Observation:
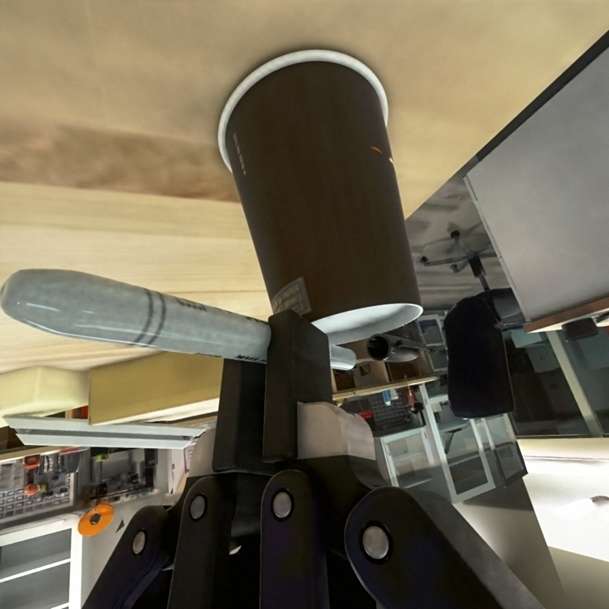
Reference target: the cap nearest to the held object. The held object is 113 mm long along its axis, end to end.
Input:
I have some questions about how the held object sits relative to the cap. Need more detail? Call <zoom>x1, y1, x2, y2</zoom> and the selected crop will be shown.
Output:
<zoom>310, 310, 410, 410</zoom>
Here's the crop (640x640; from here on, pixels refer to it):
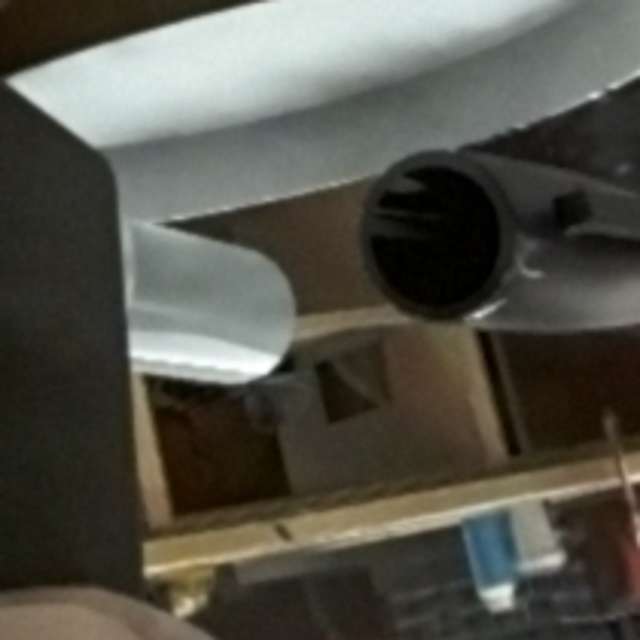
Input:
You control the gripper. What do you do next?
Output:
Swing the held object's tail end 4° down in the image and 6° farther from the camera, pivoting on its leading end. Shift the held object 6.6 mm up in the image and 4.3 mm closer to the camera. Then push it straight in.
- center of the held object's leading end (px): (233, 314)
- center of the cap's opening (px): (434, 235)
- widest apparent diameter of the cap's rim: 142 px
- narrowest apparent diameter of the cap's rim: 129 px
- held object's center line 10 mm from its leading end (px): (166, 301)
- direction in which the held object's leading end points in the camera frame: [0.52, 0.22, 0.82]
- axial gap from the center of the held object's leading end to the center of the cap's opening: 20.7 mm
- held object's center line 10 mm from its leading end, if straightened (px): (151, 310)
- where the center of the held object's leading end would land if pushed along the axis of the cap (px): (375, 321)
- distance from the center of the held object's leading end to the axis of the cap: 7.9 mm
